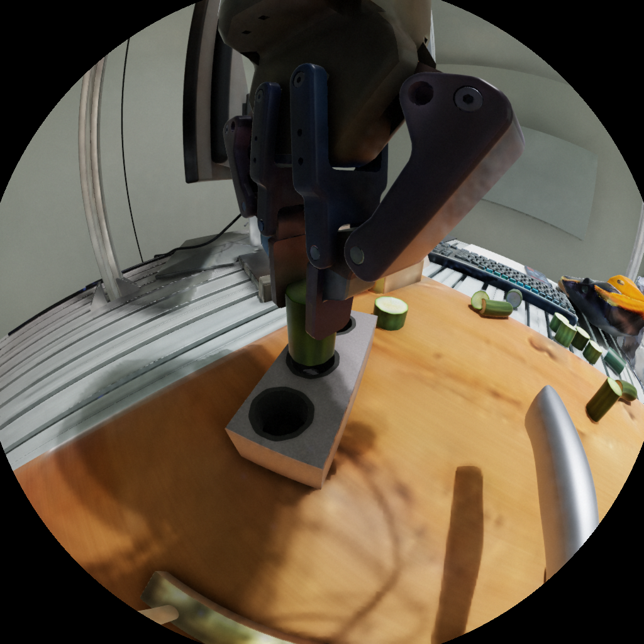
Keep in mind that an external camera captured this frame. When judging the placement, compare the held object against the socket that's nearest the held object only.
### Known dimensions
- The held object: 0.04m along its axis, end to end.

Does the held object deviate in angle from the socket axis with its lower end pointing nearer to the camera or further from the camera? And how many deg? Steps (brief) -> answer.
Lower end at (311, 348)
10 mm back along its center line: (311, 335)
If it were straight, that would be at (311, 335)
The difference has a component of 0.6 px nearer to the camera
At about 1.1 px/mm, that's 0.6 / 1.1 = 0.5 mm
Its rear end leans asin(0.5 / 10) = 3° that way, so its lower end points further from the camera
So: 3° further

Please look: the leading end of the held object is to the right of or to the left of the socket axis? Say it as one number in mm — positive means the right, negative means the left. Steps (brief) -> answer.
Lower end at (311, 348), socket at (312, 358)
Gap along the axis ≈ 9.4 mm
Pushed straight in, it lands at (311, 359)
Its miss has a component of 1.0 px to the left
Scale that way ≈ 1.62 px/mm
Offset = 1.0 / 1.62 = 0.6 mm
So: -0.6

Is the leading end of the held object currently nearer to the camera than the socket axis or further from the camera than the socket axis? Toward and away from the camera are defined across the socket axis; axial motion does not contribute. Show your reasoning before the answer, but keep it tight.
Lower end at (311, 348), socket at (312, 358)
Gap along the axis ≈ 9.4 mm
Pushed straight in, it lands at (311, 359)
Its miss has a component of 1.7 px nearer to the camera
Scale that way ≈ 1.12 px/mm
Offset = 1.7 / 1.12 = 1.5 mm
So: nearer
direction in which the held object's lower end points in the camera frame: [-0.04, 0.79, 0.62]
